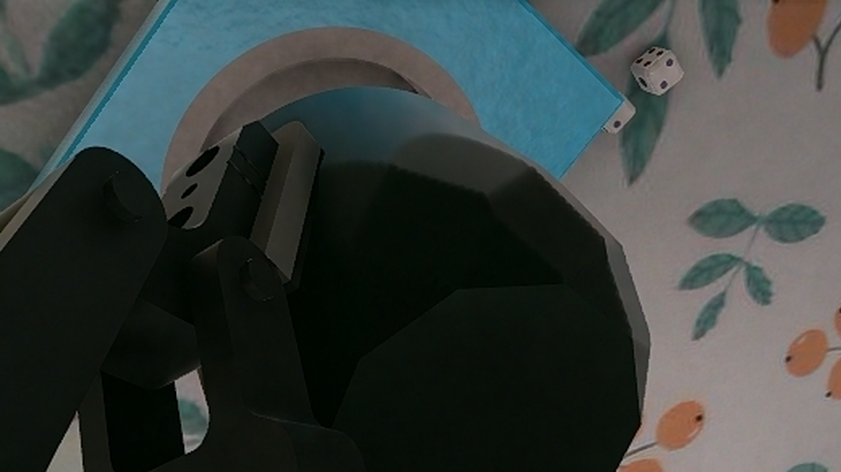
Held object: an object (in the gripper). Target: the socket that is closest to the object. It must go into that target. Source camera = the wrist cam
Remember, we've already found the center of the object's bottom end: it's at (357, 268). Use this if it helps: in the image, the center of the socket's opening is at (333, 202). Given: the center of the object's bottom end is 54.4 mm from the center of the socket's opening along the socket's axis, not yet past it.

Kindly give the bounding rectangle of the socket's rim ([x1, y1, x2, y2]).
[190, 58, 465, 328]

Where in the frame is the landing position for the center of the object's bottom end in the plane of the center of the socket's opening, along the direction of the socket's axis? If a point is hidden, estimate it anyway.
(306, 193)

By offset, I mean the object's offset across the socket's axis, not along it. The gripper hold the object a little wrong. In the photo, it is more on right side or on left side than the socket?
Left side

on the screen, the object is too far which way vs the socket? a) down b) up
b

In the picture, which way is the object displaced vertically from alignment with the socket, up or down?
Up

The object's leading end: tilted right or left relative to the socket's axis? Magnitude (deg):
Left, 1.5 degrees

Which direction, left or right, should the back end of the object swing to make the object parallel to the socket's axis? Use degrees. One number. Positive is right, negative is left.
-1.5

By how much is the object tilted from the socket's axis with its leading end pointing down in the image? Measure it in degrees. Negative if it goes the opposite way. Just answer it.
0.5
